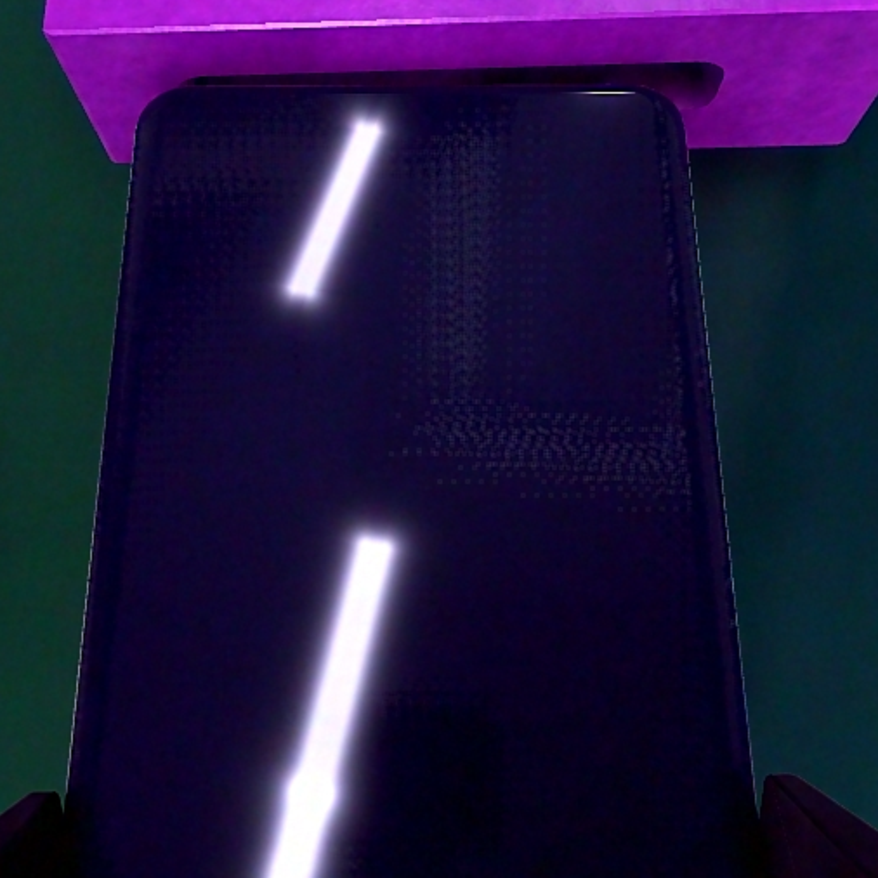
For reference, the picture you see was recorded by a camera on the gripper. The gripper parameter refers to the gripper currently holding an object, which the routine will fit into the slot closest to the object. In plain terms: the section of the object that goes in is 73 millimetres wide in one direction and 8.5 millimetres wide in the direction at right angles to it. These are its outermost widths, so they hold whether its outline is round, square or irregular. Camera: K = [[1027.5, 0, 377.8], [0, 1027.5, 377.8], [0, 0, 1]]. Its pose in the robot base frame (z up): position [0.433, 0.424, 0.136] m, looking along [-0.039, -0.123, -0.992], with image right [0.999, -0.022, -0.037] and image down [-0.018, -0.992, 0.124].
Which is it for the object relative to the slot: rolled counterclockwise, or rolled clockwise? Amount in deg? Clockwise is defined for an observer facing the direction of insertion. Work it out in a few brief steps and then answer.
Across its leading end, its midline runs from [162, 97] to [657, 95]
Matched to the slot, that would run from [163, 100] to [658, 92]
So it's rolled about 1° clockwise
=> 1° clockwise

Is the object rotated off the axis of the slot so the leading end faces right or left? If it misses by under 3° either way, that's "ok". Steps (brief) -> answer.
Leading end at [408, 96]
50 mm back along its center line: [408, 450]
If it were straight, that would be at [414, 449]
The difference has a component of 5.8 px left
At about 8.34 px/mm, that's 5.8 / 8.34 = 0.7 mm
Its rear end leans asin(0.7 / 50) = 1° that way, so its leading end points right
=> ok

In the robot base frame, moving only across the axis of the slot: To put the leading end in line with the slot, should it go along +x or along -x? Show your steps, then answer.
Move right ≈ 5.4 mm, along [1.00, 0.01, 0.02]
Move farther from the camera ≈ 3.7 mm, along [0.02, -0.46, -0.89]
x: 5.4 × 1.0 + 3.7 × 0.02 = 5.5 mm
=> +x

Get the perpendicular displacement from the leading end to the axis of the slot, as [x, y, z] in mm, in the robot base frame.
[5.5, -1.6, -3.2]

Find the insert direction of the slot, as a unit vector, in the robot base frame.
[0.00, 0.89, -0.46]

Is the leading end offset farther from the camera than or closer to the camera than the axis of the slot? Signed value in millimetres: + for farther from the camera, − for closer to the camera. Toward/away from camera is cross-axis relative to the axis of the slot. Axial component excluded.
-3.7

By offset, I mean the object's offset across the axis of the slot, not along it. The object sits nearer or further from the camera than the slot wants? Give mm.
Nearer, 3.7 mm.

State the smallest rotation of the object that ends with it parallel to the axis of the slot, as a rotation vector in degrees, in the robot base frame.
[0, 0, 1]

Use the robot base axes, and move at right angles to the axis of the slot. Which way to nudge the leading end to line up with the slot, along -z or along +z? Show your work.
Move right ≈ 5.4 mm, along [1.00, 0.01, 0.02]
Move farther from the camera ≈ 3.7 mm, along [0.02, -0.46, -0.89]
z: 5.4 × 0.02 + 3.7 × -0.89 = -3.2 mm
=> -z

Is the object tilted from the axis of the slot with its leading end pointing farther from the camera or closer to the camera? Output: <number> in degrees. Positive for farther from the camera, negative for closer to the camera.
0

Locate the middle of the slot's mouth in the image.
[447, 93]

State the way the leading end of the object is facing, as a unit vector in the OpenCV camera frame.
[0.01, -0.94, 0.34]

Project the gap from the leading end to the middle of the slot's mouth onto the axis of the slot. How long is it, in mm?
2.8 mm

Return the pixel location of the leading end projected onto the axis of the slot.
[448, 110]

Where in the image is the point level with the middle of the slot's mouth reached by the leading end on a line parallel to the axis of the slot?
[408, 79]
